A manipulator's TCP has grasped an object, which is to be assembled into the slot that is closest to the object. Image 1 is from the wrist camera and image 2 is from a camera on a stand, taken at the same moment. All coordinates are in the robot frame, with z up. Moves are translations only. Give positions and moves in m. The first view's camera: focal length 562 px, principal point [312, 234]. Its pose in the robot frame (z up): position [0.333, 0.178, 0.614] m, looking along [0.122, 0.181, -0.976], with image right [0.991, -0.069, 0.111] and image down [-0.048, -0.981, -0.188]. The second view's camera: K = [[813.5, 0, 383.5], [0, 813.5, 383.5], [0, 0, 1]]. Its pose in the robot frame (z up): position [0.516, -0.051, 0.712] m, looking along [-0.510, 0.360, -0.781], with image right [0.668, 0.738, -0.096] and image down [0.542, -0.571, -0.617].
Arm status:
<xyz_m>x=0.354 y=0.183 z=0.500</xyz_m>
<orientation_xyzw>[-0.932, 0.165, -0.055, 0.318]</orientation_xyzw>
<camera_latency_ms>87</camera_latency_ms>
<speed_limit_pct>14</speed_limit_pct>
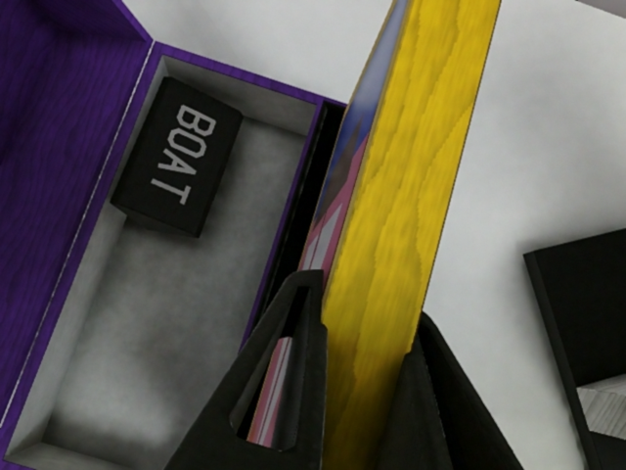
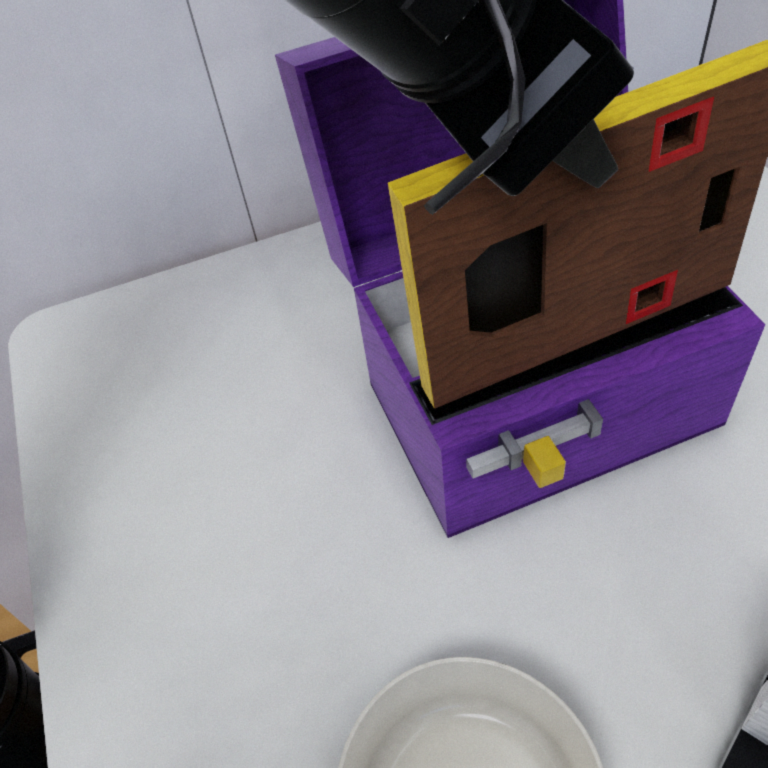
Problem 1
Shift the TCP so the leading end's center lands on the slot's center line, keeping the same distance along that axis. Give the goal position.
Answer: x=0.351 y=0.188 z=0.500
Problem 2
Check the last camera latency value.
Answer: 87 ms
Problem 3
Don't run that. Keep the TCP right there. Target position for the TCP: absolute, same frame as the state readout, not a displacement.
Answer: x=0.354 y=0.183 z=0.500
